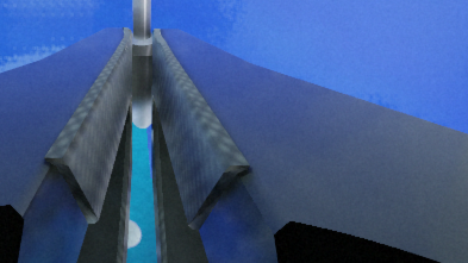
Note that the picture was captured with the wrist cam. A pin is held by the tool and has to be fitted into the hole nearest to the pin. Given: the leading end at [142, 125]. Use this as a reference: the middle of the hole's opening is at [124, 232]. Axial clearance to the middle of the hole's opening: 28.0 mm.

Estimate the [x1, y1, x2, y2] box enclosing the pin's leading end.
[131, 119, 152, 131]
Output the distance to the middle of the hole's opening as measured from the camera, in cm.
10.5 cm
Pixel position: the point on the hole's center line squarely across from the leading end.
[142, 136]
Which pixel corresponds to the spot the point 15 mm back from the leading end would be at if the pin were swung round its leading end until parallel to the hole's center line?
[154, 61]
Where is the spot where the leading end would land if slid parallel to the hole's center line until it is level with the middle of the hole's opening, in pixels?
[124, 220]
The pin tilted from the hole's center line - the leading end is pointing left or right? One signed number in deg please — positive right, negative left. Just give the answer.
9
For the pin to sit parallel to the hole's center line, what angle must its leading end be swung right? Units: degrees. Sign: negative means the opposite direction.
-9
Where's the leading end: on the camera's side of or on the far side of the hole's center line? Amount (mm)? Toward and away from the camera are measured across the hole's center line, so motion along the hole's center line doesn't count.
3.4 mm to the far side
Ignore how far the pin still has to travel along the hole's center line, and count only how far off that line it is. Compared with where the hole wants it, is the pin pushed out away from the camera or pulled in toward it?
Pushed out
